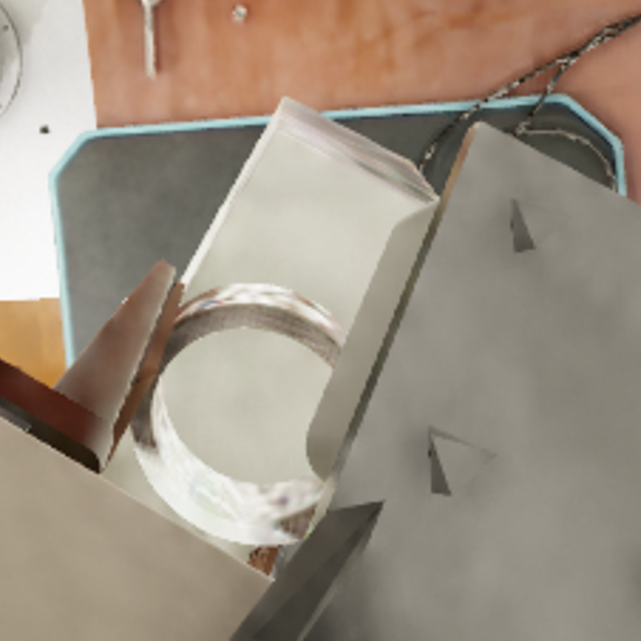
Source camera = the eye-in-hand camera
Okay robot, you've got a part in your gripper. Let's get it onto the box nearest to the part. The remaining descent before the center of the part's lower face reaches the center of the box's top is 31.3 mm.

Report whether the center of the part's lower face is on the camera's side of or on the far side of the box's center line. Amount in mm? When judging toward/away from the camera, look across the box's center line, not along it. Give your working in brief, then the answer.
Leading end at [255, 394], box at [262, 355]
Gap along the axis ≈ 31.3 mm
Pushed straight on, it lands at [266, 329]
Its miss has a component of 26.4 px towards the camera
Scale that way ≈ 4.17 px/mm
Offset = 26.4 / 4.17 = 6.3 mm
Final answer: 6.3 mm to the camera's side
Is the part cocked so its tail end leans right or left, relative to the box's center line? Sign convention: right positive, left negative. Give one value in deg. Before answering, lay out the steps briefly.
Leading end at [255, 394]
10 mm back along its center line: [251, 422]
If it were straight, that would be at [251, 421]
The difference has a component of 0.6 px right
At about 5.63 px/mm, that's 0.6 / 5.63 = 0.1 mm
Its tail end leans asin(0.1 / 10) = 1° that way, so its leading end points left
Final answer: 1
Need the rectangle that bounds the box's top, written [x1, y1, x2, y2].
[82, 123, 463, 576]
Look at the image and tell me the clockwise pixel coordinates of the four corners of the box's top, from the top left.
[273, 123], [463, 227], [252, 576], [82, 470]
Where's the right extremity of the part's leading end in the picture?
[372, 420]
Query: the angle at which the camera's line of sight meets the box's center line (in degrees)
25
